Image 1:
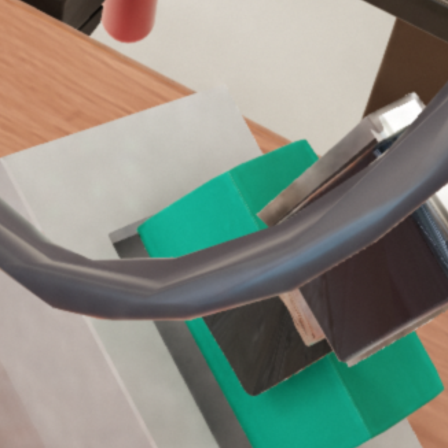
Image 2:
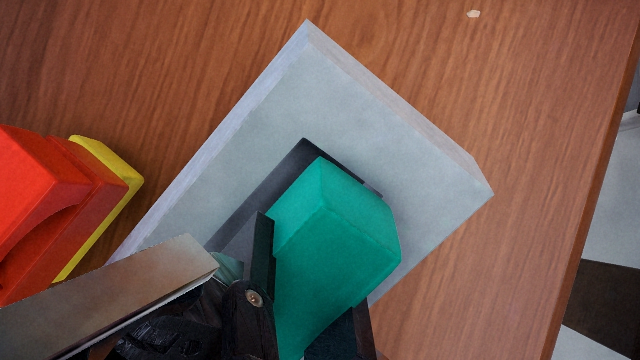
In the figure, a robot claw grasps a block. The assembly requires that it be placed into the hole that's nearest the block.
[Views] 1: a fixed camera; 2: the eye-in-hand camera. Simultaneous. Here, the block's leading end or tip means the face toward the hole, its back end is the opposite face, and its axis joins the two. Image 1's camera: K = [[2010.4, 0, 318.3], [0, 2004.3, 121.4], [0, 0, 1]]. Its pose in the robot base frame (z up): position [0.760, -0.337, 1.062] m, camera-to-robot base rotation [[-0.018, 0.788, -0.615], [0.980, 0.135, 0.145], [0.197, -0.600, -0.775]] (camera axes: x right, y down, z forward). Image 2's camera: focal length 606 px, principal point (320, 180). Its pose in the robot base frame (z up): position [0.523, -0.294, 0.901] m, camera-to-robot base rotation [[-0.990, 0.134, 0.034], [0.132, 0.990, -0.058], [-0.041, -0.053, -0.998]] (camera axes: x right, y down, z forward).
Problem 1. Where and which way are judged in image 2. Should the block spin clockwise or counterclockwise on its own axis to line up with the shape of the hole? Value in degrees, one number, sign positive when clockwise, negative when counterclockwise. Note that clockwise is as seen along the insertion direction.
0.9
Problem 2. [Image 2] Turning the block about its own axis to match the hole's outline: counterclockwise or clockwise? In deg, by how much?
Clockwise, 0.9 degrees
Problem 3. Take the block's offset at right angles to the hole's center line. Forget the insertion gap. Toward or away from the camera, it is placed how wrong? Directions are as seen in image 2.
Too far away from the camera
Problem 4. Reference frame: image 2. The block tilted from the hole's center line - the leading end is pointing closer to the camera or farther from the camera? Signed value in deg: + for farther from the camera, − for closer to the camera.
0.5
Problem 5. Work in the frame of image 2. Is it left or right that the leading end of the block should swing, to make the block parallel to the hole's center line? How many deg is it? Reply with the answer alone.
Left, 1.0 degrees
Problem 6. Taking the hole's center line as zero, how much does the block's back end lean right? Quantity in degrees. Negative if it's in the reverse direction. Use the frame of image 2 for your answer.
-1.0
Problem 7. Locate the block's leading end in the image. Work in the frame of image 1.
(243, 334)
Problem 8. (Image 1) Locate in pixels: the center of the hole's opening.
(226, 348)
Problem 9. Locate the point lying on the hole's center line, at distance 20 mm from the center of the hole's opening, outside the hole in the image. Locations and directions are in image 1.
(292, 310)
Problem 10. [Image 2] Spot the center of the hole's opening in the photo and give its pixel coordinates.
(278, 235)
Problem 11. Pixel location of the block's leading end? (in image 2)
(294, 244)
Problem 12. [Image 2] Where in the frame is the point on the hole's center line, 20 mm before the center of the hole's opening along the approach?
(276, 274)
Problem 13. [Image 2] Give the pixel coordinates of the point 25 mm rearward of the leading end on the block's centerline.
(292, 295)
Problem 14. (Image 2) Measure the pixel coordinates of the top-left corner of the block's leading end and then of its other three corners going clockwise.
(318, 151), (391, 205), (273, 324), (202, 281)
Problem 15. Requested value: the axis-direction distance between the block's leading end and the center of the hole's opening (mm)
0.9 mm
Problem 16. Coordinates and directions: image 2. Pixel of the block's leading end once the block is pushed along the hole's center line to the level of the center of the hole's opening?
(294, 243)
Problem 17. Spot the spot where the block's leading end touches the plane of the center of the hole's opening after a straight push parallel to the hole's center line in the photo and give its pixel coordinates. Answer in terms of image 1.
(240, 336)
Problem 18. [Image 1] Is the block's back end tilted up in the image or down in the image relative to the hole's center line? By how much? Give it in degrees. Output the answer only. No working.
Down, 0.1 degrees
